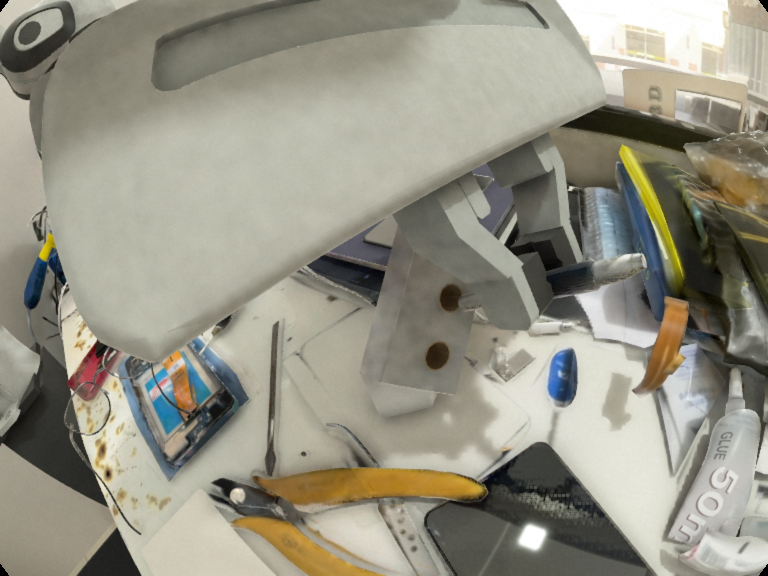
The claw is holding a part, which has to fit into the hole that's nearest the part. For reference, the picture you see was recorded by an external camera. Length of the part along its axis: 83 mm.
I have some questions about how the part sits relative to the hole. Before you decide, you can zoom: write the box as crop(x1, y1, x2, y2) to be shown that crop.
crop(410, 260, 510, 360)
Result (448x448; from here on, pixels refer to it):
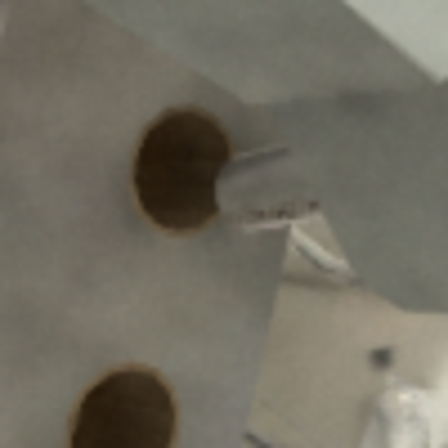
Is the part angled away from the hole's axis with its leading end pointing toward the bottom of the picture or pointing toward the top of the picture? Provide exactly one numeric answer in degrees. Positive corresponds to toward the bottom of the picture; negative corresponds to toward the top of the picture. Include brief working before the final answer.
Leading end at x=241, y=193
10 mm back along its center line: x=303, y=180
If it were straight, that would be at x=310, y=193
The difference has a component of 12.6 px toward the top of the picture
At about 10.9 px/mm, that's 12.6 / 10.9 = 1.2 mm
Its tail end leans asin(1.2 / 10) = 7° that way, so its leading end points toward the bottom of the picture
So: +7
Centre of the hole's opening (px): x=184, y=171
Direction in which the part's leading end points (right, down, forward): [-0.36, 0.16, 0.92]
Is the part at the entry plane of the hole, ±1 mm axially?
No
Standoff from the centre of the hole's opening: 9.3 mm
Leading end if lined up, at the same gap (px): x=242, y=169
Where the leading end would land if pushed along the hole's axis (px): x=183, y=194
